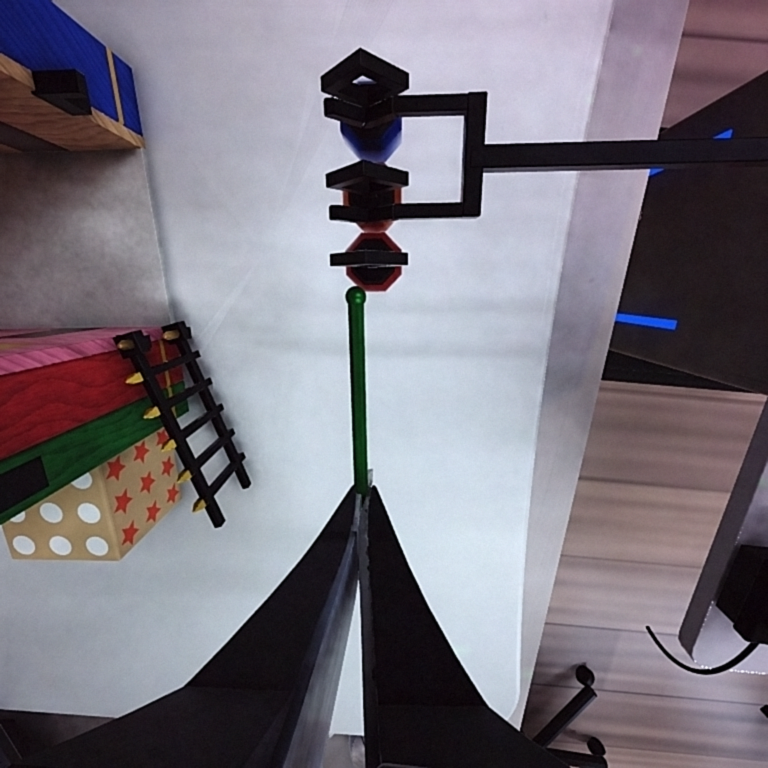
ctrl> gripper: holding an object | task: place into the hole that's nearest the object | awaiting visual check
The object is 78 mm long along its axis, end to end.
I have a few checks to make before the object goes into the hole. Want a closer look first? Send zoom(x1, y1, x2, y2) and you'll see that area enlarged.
zoom(180, 140, 510, 470)
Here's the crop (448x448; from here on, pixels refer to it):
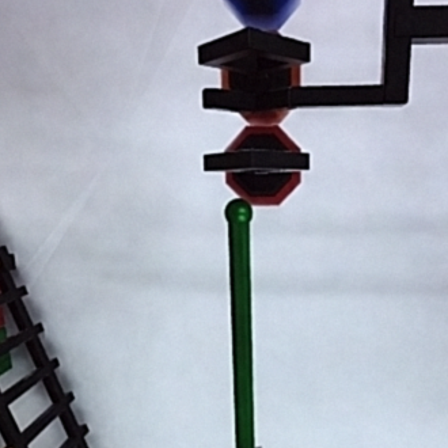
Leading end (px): [238, 198]
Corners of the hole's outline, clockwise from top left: [218, 64], [251, 54], [289, 62], [256, 71]
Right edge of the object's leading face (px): [251, 198]
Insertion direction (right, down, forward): [-0.01, -0.96, -0.28]
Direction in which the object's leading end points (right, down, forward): [-0.01, -0.96, -0.28]
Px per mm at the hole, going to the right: 5.9
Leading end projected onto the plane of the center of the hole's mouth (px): [233, 66]
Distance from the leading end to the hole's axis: 4.0 mm
